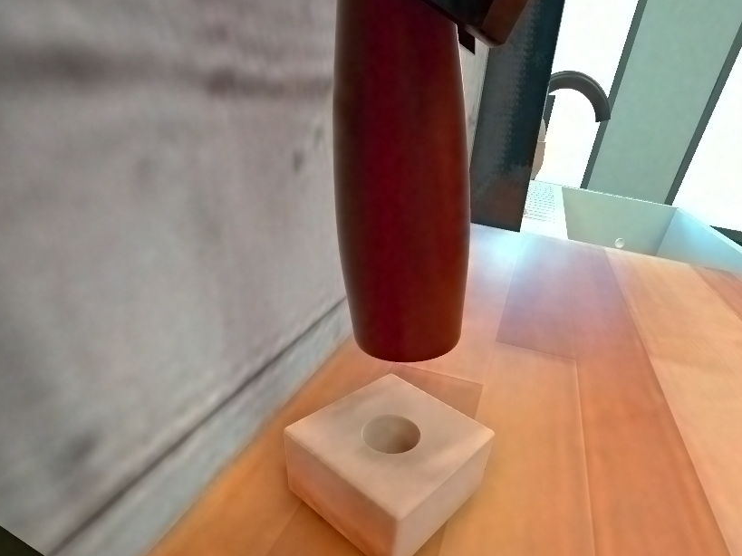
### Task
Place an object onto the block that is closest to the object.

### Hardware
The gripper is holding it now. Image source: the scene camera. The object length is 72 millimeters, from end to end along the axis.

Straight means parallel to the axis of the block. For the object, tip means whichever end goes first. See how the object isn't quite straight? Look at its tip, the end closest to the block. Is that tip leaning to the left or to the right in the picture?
Right
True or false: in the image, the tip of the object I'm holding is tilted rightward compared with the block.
True
